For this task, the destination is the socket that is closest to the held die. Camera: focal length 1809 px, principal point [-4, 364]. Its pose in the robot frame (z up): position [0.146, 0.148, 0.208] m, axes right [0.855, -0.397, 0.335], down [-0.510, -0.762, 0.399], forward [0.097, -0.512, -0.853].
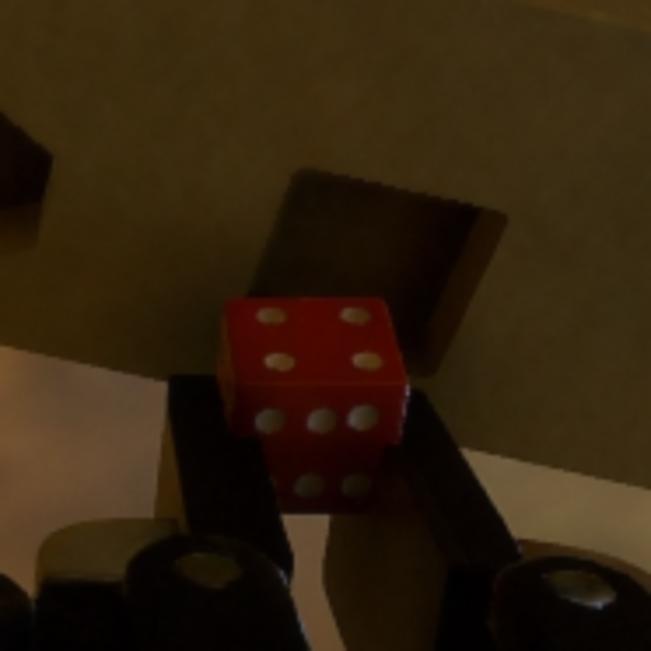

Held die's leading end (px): [295, 360]
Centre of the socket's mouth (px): [367, 276]
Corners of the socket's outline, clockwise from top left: [291, 163], [511, 213], [437, 381], [231, 335]
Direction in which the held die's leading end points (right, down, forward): [0.00, -0.54, 0.84]
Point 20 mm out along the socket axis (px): [381, 406]
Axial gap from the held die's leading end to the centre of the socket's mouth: 8.1 mm
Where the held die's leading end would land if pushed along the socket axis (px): [293, 311]
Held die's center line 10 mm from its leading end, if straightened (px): [299, 427]
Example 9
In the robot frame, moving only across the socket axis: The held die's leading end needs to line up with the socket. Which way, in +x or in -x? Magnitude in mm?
6.8 mm +x
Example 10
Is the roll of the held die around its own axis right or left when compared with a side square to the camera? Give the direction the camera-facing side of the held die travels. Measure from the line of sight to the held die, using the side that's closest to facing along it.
Right
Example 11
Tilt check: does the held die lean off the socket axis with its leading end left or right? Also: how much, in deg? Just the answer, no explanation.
6 degrees left
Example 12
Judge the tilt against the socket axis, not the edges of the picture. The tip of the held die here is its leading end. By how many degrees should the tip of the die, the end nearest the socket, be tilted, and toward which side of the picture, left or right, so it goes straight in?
6° to the right
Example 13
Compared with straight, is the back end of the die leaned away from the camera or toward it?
Toward the camera
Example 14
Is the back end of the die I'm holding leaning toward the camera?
Yes.
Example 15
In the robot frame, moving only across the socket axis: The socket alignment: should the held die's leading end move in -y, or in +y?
+y
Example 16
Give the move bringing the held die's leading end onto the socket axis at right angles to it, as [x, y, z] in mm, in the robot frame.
[6.8, 1.4, 3.6]
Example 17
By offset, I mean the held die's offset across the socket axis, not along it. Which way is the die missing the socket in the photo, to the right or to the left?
It's missing it to the left.
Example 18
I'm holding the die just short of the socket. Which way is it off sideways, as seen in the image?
Left.
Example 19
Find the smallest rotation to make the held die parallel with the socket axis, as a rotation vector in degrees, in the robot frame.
[1, -7, 0]
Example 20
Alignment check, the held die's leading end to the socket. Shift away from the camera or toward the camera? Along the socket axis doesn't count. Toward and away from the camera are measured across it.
Toward
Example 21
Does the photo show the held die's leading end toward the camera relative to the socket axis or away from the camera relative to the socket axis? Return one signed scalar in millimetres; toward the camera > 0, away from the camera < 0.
-3.2
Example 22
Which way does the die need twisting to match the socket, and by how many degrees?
Clockwise, 12°
